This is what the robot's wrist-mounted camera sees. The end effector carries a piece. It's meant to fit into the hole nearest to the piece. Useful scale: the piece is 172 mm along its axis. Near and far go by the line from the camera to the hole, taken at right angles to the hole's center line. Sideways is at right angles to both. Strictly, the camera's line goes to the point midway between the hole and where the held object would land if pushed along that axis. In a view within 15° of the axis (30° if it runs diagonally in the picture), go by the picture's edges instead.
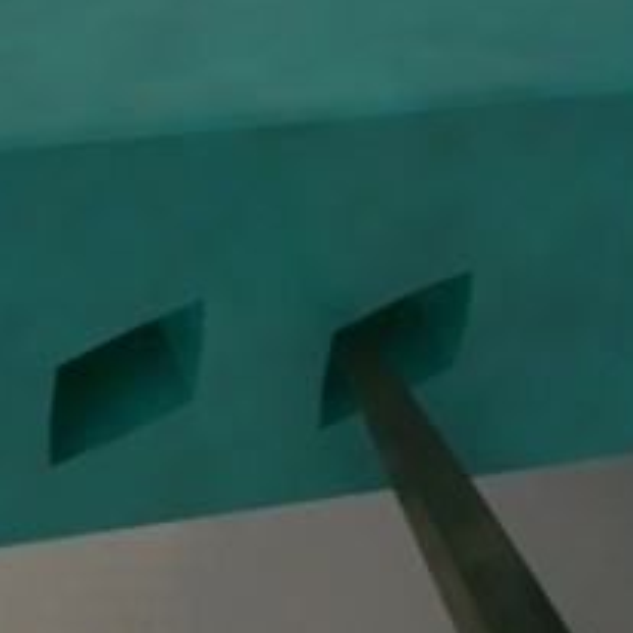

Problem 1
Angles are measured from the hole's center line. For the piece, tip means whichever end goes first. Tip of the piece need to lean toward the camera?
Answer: No
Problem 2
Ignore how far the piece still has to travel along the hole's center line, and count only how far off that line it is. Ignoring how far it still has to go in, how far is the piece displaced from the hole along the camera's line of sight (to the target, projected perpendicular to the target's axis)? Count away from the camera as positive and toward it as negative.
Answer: -3.4 mm
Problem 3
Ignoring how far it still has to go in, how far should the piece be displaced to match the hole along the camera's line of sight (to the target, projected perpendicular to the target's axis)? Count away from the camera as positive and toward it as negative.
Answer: +3.4 mm
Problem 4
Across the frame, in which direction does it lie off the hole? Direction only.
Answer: left
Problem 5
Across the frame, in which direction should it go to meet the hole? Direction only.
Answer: right
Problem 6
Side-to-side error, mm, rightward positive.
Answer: -2.2 mm
